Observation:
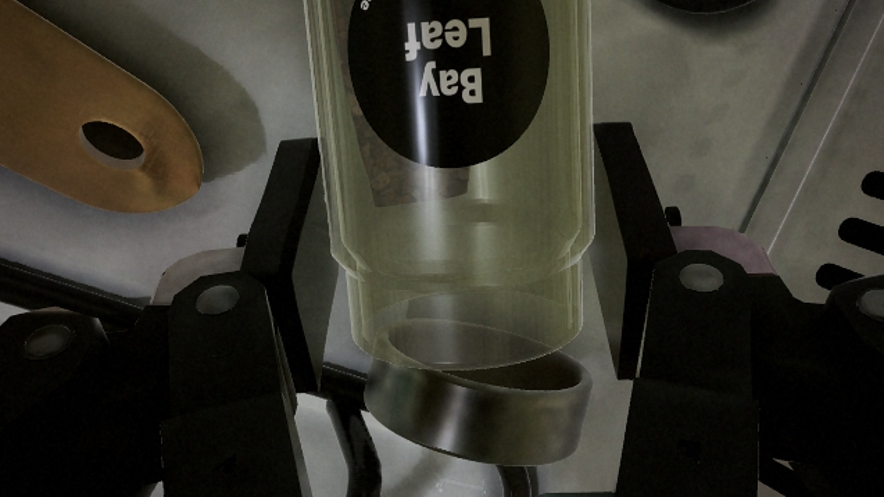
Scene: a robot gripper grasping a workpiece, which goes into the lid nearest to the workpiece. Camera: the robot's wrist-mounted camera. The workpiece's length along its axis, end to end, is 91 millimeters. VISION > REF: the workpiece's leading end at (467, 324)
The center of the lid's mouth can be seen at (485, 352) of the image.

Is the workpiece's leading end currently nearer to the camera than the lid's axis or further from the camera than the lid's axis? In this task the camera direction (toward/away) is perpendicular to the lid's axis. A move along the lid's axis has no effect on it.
nearer
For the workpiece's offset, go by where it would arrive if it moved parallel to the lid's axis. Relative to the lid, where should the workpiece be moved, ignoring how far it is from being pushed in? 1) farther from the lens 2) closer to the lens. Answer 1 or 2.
1
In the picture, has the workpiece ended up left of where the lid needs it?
Yes
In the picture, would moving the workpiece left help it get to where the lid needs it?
No
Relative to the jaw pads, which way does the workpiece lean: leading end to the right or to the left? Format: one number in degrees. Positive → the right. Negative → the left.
1
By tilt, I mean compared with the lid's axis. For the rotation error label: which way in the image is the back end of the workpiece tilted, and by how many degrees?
Left, 15°
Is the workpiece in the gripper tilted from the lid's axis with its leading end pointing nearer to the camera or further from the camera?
further
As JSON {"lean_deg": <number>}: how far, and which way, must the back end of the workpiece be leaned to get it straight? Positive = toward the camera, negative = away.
{"lean_deg": -8}
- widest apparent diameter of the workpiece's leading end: 231 px
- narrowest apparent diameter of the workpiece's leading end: 83 px
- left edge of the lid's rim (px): (389, 330)
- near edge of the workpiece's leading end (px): (459, 371)
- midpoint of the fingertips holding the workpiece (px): (457, 176)
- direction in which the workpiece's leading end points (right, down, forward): [0.07, 0.96, 0.27]
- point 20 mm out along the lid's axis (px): (506, 254)
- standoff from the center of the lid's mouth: 11 mm
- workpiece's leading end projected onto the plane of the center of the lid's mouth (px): (453, 388)
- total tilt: 16°
